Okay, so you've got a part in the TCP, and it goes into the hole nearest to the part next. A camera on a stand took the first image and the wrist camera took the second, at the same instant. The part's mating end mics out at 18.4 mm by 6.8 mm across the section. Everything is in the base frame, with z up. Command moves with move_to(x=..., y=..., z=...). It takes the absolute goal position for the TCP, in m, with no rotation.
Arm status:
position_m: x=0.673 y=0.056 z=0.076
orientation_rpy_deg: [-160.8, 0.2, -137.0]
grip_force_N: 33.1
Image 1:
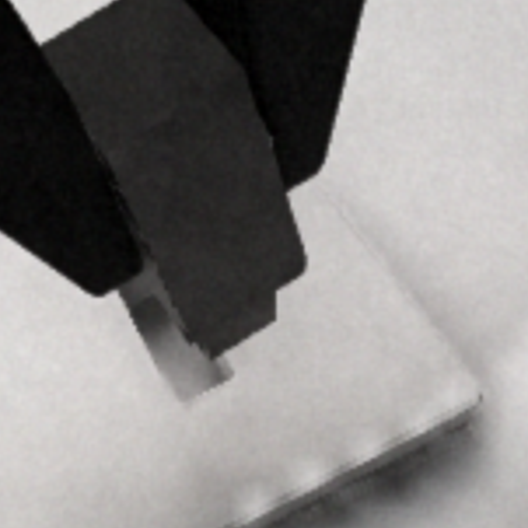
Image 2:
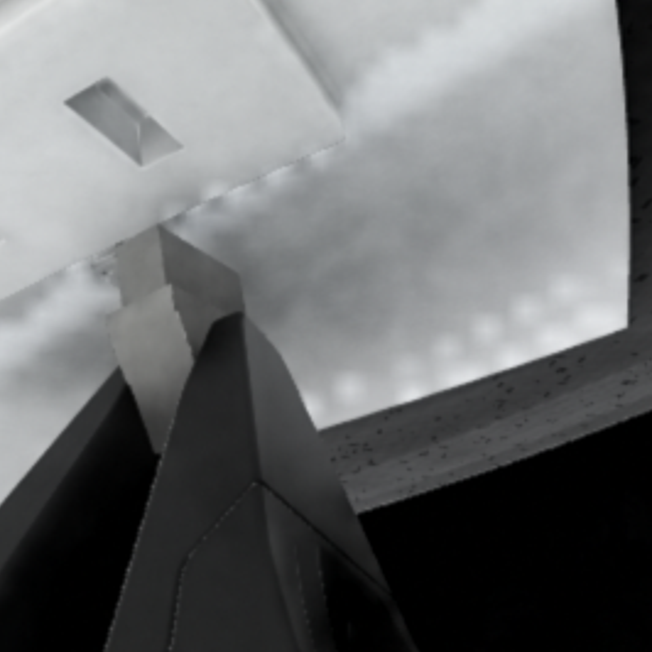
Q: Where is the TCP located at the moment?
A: x=0.673 y=0.056 z=0.076

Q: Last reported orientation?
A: [-160.8, 0.2, -137.0]
